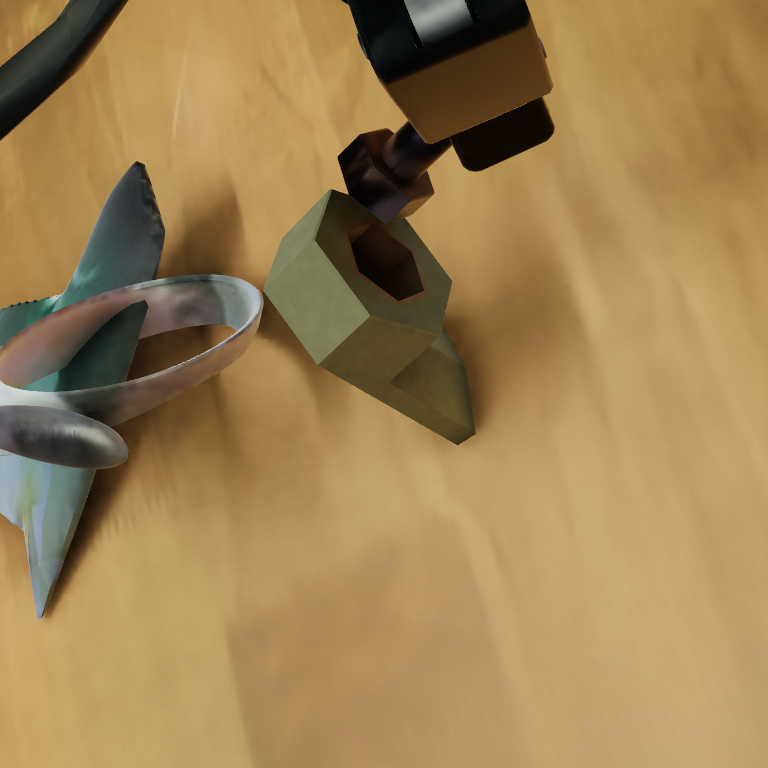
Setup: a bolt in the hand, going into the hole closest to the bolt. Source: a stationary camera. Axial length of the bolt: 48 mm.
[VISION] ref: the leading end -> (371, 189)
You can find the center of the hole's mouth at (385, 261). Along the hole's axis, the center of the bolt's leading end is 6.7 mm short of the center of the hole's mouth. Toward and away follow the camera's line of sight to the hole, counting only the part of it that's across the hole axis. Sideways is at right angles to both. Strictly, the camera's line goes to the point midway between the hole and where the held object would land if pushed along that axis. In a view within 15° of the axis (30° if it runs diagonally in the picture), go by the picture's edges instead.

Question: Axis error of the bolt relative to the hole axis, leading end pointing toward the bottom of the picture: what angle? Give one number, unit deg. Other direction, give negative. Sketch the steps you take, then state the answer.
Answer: Leading end at (371, 189)
10 mm back along its center line: (398, 163)
If it were straight, that would be at (397, 163)
The difference has a component of 0.7 px toward the bottom of the picture
At about 4.31 px/mm, that's 0.7 / 4.31 = 0.2 mm
Its rear end leans asin(0.2 / 10) = 1° that way, so its leading end points toward the top of the picture
Final answer: -1

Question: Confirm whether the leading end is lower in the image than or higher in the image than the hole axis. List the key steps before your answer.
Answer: Leading end at (371, 189), hole at (385, 261)
Gap along the axis ≈ 6.7 mm
Pushed straight in, it lands at (354, 206)
Its miss has a component of 61.3 px toward the top of the picture
Scale that way ≈ 4.24 px/mm
Offset = 61.3 / 4.24 = 14.5 mm
Final answer: higher

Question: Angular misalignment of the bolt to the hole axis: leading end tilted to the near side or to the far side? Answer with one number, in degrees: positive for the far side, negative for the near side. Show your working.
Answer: If it were straight, the bolt would be seen about 59° from end-on
It's seen about 60° from end-on
Its rear end leans 60 - 59 = 1° to the far side, so its leading end points to the near side
Final answer: -1

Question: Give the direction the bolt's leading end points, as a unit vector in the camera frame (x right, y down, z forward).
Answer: [-0.63, 0.54, 0.55]
